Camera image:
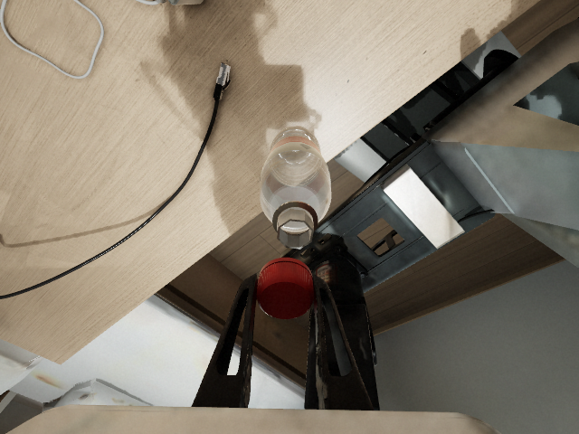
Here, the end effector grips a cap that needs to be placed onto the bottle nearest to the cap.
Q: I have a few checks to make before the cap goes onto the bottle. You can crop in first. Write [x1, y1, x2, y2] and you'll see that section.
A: [210, 180, 340, 310]
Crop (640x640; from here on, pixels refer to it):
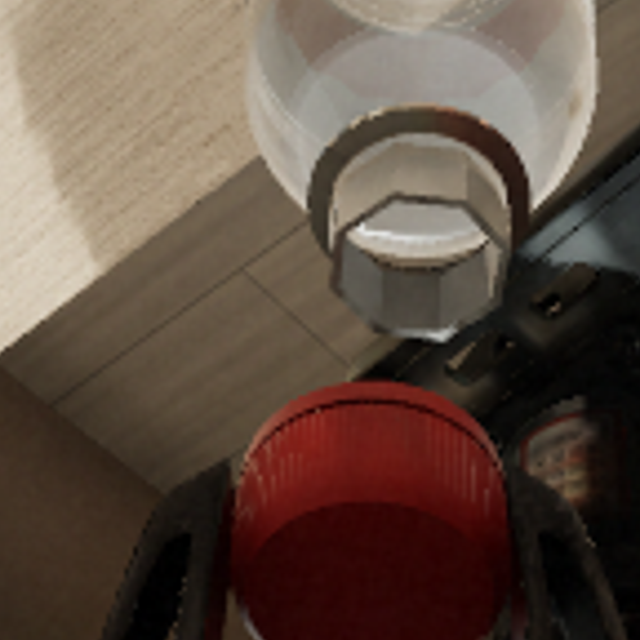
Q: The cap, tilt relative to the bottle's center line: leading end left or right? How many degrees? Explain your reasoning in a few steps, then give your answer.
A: Leading end at (372, 487)
10 mm back along its center line: (370, 549)
If it were straight, that would be at (369, 554)
The difference has a component of 1.1 px right
At about 9.1 px/mm, that's 1.1 / 9.1 = 0.1 mm
Its back end leans asin(0.1 / 10) = 1° that way, so its leading end points left
Answer: left, 1 deg
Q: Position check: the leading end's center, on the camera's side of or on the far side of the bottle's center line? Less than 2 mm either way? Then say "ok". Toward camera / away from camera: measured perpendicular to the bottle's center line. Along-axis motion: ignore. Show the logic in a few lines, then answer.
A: Leading end at (372, 487), bottle at (418, 268)
Gap along the axis ≈ 33.6 mm
Pushed straight on, it lands at (380, 312)
Its miss has a component of 44.6 px away from the camera
Scale that way ≈ 5.83 px/mm
Offset = 44.6 / 5.83 = 7.7 mm
Answer: far side
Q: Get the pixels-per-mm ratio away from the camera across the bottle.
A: 6.0
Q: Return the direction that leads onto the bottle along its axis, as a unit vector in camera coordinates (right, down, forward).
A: [0.02, -0.52, 0.85]
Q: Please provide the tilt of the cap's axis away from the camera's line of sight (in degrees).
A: 41 deg
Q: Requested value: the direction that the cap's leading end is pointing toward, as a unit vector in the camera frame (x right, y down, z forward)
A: [0.01, -0.45, 0.89]
